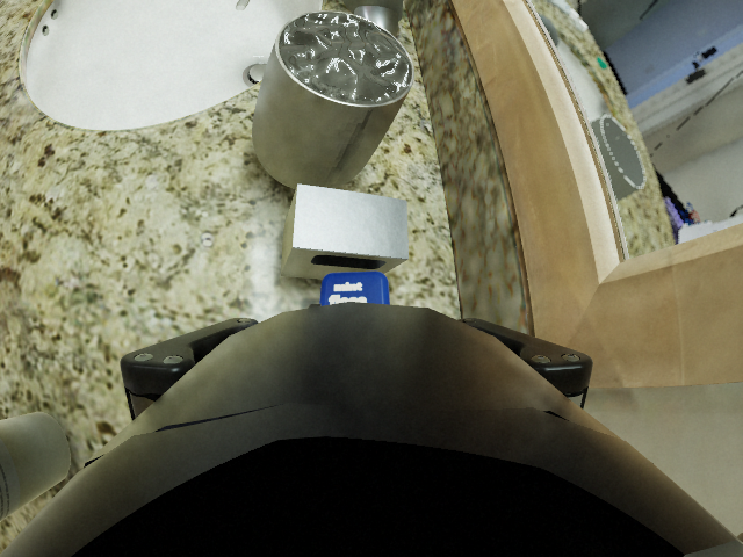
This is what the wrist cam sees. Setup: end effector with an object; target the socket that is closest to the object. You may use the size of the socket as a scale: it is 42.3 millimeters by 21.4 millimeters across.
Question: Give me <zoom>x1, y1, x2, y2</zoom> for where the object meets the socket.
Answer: <zoom>280, 200, 450, 370</zoom>
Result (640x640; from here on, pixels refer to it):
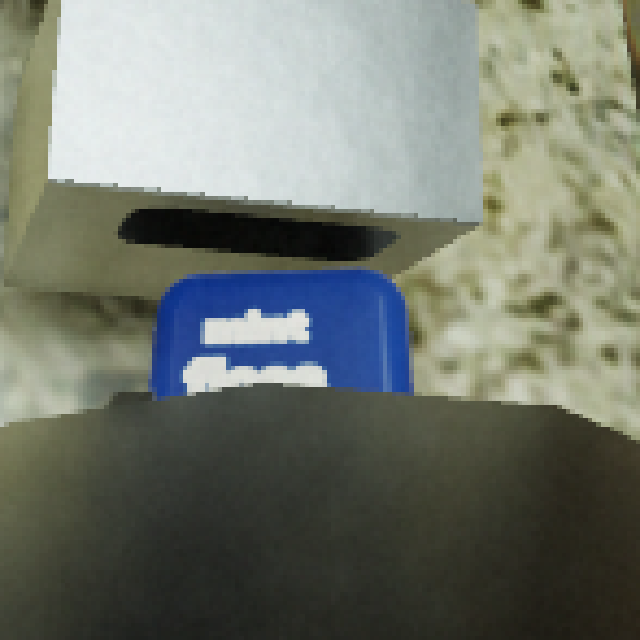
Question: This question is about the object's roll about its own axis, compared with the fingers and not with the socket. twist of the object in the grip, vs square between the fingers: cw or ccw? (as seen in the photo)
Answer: ccw
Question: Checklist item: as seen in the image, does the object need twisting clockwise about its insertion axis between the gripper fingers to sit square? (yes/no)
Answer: Yes
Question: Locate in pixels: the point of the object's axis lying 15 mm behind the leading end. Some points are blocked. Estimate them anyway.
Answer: (282, 379)
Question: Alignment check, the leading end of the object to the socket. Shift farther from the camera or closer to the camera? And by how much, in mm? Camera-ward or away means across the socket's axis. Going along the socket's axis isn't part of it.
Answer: Hard to tell from this view: somewhere between 5.0 mm farther and 16.0 mm farther. A closer look or another angle would help.
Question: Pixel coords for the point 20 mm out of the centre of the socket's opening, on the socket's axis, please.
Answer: (254, 364)
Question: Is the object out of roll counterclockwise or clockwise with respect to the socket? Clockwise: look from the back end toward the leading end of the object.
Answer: counterclockwise
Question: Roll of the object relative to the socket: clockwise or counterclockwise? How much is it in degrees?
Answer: counterclockwise, 23°
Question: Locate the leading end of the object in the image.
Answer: (284, 285)
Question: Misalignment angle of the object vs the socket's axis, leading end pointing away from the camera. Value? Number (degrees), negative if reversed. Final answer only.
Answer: 14
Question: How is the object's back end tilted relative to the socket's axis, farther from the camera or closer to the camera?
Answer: closer
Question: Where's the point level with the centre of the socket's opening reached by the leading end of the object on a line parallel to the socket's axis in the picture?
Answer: (284, 224)
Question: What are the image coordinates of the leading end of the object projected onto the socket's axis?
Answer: (255, 295)
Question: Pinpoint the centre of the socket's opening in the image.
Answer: (257, 236)
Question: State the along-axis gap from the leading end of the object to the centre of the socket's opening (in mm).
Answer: 9.3 mm
